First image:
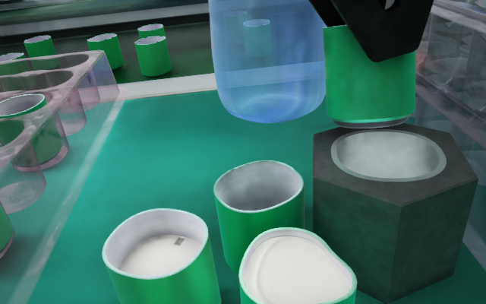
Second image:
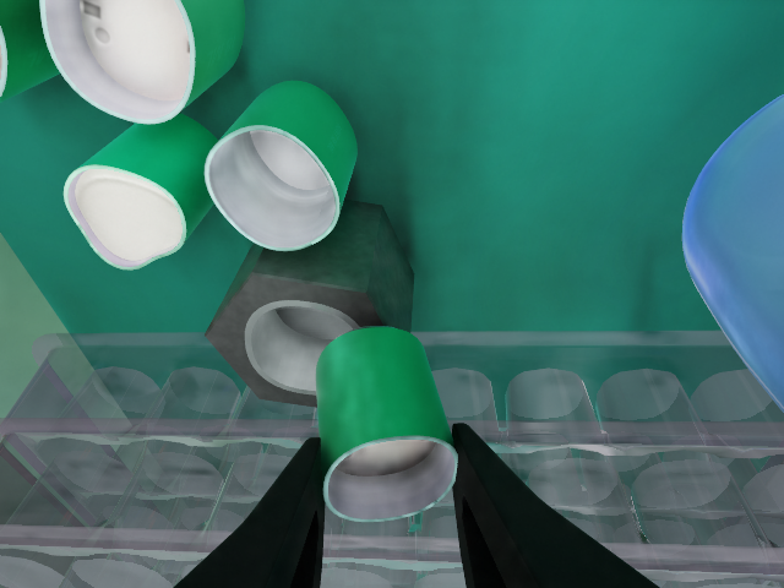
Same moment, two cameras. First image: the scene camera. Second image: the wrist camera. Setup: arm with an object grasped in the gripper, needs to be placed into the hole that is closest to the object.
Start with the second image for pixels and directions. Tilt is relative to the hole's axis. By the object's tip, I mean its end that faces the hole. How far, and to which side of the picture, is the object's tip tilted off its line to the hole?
13° to the left

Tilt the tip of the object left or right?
Right

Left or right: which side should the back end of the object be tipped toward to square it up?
Left

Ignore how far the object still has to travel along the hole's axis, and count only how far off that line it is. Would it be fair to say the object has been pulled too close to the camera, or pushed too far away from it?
pulled

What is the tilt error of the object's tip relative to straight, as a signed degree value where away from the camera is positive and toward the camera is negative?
+4°

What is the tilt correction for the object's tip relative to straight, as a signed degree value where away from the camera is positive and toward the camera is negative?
-4°

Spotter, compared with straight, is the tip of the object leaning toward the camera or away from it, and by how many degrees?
Away from the camera, 4°

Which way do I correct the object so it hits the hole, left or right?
left

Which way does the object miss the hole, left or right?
right
